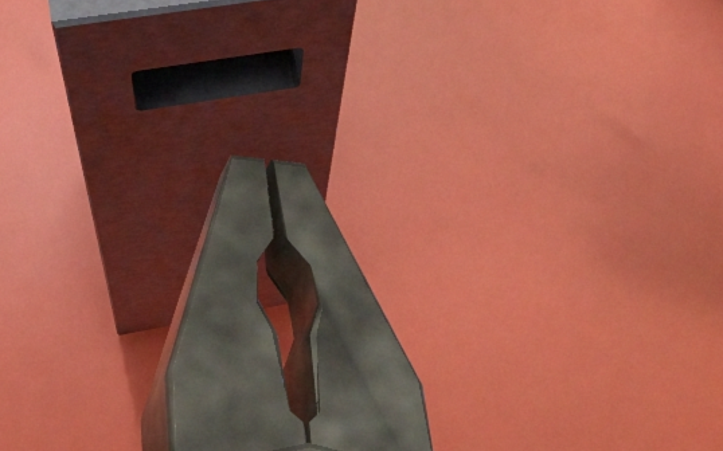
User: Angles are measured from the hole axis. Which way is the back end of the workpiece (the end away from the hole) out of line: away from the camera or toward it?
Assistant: Toward it
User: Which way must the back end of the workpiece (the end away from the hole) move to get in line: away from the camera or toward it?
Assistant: Away from the camera
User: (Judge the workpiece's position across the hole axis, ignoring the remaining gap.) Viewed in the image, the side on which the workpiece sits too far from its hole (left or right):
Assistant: Right
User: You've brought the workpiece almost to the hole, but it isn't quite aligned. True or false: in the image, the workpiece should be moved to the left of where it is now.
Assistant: True
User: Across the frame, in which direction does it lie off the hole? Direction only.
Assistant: right
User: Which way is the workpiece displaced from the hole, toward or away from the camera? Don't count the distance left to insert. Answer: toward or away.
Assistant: toward
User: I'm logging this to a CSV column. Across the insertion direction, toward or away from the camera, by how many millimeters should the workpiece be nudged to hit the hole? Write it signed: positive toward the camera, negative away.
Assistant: -2
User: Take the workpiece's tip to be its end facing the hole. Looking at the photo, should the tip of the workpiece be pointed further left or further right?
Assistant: It should be pointed further left.
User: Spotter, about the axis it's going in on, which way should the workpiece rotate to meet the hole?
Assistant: Counterclockwise
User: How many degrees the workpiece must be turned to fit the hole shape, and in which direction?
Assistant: 18° counterclockwise
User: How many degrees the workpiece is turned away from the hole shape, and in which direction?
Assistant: 18° clockwise
